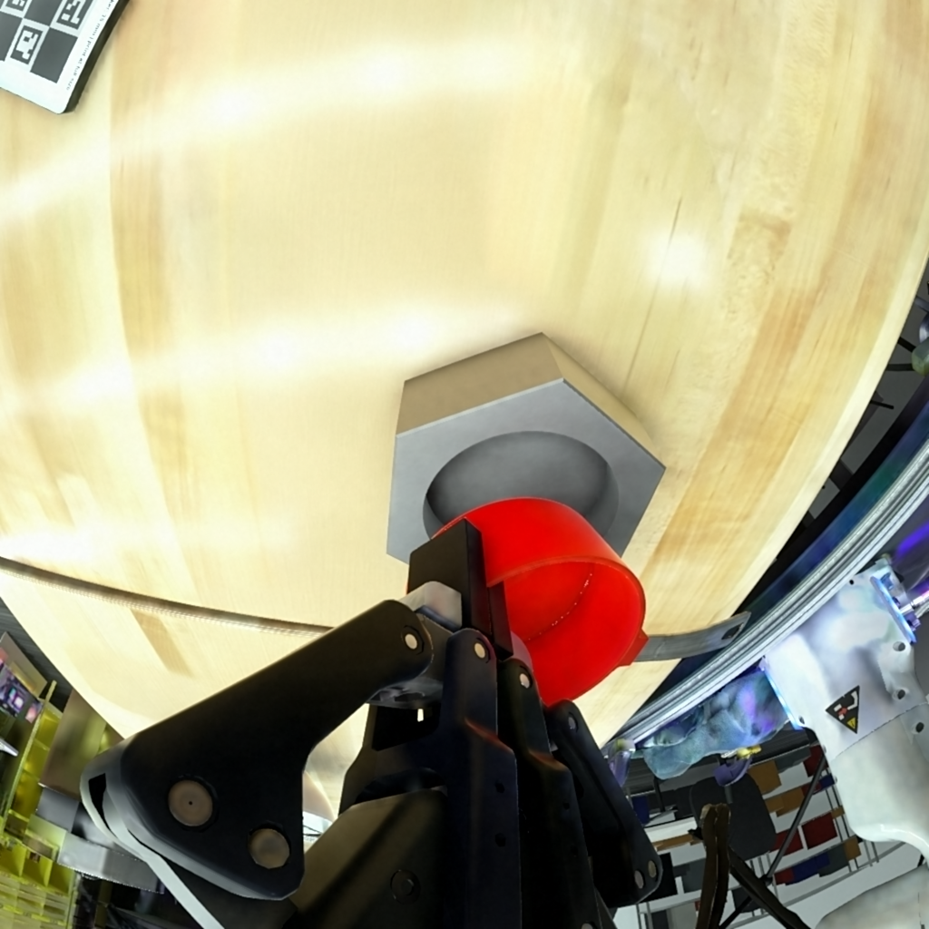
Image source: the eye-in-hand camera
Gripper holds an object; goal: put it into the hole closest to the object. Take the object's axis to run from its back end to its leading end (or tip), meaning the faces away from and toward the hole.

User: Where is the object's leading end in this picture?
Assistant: [504, 581]

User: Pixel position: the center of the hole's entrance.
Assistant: [522, 514]

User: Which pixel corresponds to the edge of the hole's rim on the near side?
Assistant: [512, 432]

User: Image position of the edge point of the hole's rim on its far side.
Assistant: [529, 577]

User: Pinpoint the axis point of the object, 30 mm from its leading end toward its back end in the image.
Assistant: [533, 642]

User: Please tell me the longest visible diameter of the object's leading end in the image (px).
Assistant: 197 px

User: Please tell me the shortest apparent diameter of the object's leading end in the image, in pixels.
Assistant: 140 px

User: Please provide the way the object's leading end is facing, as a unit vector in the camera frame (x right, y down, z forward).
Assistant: [-0.24, -0.44, 0.86]

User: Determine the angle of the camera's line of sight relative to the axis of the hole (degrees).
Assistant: 44 deg

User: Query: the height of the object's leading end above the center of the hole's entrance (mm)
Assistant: 20.6 mm

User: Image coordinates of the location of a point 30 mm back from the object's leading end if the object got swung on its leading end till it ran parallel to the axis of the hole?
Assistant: [512, 654]

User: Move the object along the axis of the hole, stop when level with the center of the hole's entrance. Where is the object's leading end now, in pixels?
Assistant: [499, 539]

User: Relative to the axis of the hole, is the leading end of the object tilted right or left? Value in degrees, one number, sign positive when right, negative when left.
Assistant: -14

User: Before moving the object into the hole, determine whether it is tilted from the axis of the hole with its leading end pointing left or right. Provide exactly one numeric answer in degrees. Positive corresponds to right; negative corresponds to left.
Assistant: -14

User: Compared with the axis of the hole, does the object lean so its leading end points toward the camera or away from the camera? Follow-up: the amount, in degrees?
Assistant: Away, 7 deg

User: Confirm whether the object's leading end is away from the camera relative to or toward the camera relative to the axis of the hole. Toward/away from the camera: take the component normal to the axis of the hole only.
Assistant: Away

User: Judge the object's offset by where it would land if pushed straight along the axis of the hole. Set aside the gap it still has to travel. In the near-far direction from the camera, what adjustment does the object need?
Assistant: Move it nearer the camera.
